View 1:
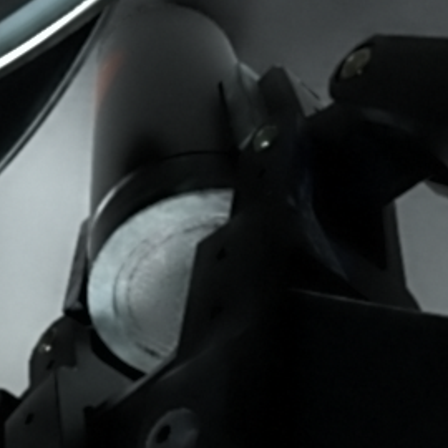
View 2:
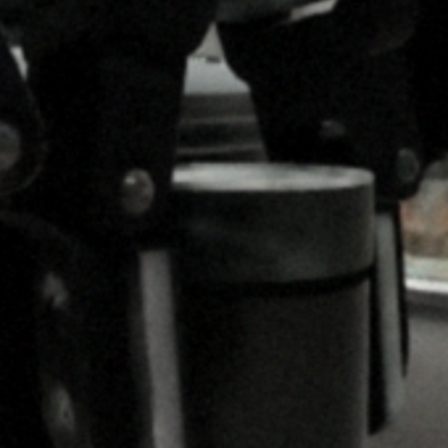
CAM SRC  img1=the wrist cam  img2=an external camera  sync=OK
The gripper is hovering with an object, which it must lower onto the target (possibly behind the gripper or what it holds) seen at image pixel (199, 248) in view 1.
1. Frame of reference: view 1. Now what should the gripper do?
It's lined up and straight, so push it straight on.
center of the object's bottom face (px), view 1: [201, 252]
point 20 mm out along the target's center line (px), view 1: [212, 316]
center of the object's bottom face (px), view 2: [235, 253]
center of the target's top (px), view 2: [234, 267]
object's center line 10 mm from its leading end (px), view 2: [236, 190]
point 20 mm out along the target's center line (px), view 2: [234, 139]
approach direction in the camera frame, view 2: [0.01, 1.00, 0.08]
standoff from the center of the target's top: 2.2 mm
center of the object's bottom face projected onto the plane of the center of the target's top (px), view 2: [235, 267]
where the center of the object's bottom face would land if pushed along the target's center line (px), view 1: [200, 246]

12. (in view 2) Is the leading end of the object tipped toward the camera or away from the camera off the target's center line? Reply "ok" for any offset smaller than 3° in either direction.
ok
